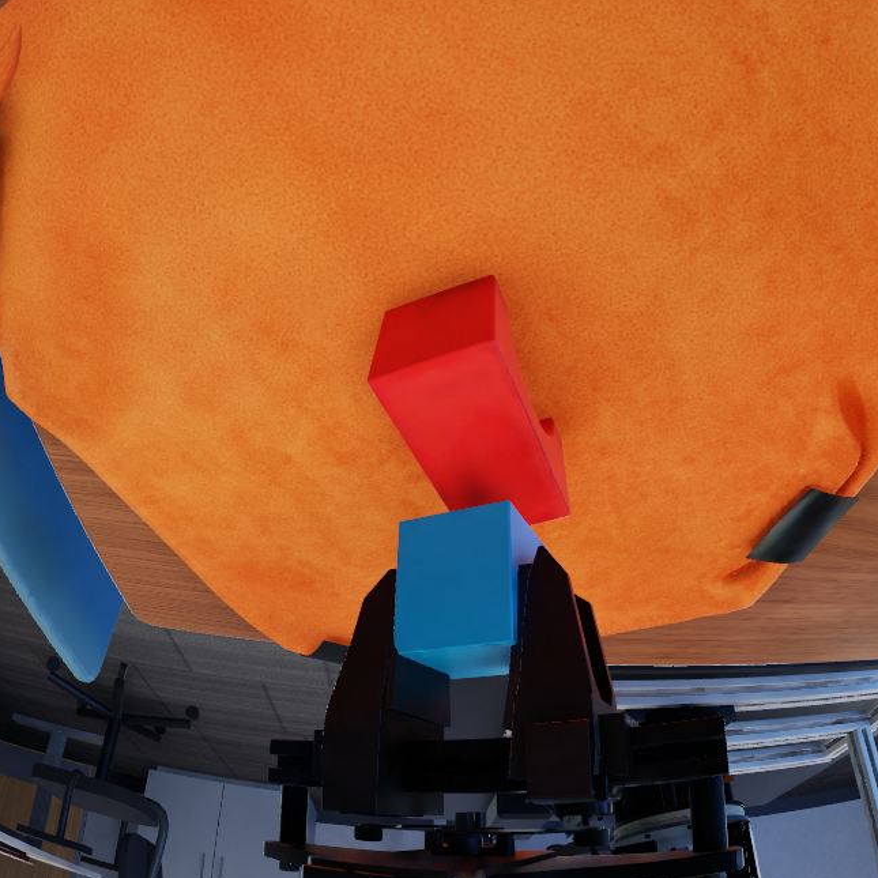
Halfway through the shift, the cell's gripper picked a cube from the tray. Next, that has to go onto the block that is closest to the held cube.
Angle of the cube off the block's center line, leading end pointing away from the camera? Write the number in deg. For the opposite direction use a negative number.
-15

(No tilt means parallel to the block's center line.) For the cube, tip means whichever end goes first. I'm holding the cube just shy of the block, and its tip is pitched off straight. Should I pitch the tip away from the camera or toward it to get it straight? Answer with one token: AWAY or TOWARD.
AWAY

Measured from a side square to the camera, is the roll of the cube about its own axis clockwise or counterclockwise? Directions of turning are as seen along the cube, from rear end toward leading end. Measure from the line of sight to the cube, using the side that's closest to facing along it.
Counterclockwise

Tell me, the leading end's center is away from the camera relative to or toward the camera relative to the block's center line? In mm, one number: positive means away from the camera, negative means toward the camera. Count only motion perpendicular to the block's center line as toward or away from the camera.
11.1

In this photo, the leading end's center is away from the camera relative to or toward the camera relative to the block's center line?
Away

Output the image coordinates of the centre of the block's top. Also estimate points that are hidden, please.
(478, 456)

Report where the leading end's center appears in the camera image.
(477, 536)

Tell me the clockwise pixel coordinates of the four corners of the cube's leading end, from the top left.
(395, 519), (509, 499), (550, 551), (452, 566)

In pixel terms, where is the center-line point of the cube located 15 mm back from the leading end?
(477, 599)

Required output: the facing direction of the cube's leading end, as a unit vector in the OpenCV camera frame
[-0.03, -0.89, 0.46]

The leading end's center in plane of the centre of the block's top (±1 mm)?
No

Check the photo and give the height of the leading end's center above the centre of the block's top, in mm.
15.0

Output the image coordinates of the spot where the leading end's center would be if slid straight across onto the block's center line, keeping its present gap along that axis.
(478, 504)

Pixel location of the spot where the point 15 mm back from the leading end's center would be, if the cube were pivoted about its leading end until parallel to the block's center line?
(476, 591)

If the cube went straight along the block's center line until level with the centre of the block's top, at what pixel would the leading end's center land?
(477, 488)

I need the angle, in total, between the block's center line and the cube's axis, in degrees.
15
